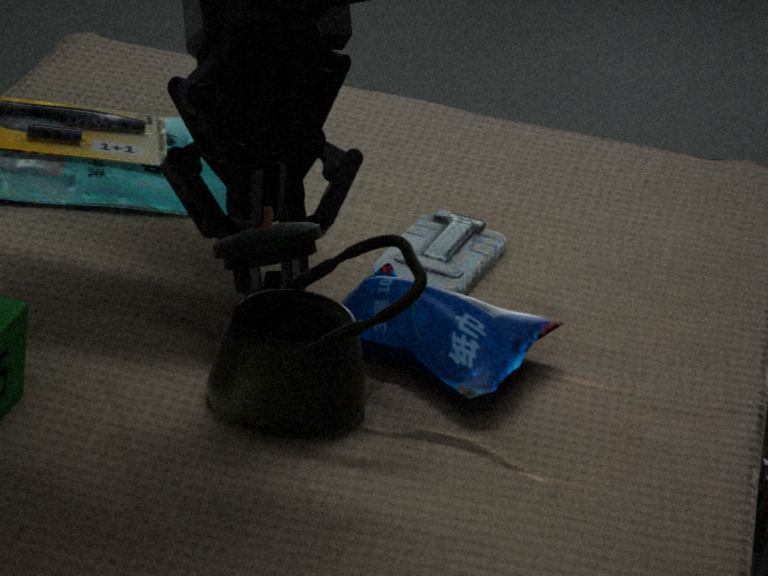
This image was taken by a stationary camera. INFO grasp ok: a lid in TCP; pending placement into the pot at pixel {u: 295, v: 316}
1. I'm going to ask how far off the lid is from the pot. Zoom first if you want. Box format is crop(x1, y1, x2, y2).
crop(120, 110, 440, 430)
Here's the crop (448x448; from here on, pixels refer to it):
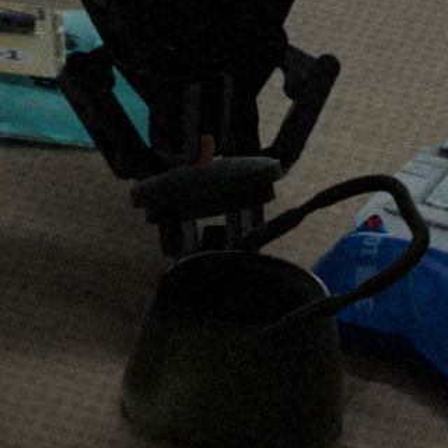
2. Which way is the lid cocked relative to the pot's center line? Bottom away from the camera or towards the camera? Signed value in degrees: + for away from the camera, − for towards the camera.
-20
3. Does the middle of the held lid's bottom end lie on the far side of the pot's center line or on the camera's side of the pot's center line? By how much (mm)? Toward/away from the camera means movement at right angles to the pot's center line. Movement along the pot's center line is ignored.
15 mm to the camera's side
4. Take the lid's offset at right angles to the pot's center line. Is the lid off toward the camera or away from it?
toward
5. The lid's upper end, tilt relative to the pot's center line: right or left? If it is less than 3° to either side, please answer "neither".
left
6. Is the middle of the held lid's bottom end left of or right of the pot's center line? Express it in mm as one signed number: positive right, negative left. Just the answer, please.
-19
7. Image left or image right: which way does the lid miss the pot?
Image left
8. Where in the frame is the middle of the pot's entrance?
[245, 288]
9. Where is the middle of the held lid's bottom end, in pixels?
[211, 210]
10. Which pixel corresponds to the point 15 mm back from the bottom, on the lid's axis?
[204, 175]
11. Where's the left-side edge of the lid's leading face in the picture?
[146, 222]
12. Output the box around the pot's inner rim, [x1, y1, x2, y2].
[166, 251, 324, 326]
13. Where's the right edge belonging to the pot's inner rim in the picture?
[324, 297]
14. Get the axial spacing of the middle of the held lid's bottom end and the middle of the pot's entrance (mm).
43
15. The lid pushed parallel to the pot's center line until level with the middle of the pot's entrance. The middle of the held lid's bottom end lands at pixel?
[201, 299]
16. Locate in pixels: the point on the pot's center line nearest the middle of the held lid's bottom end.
[256, 200]
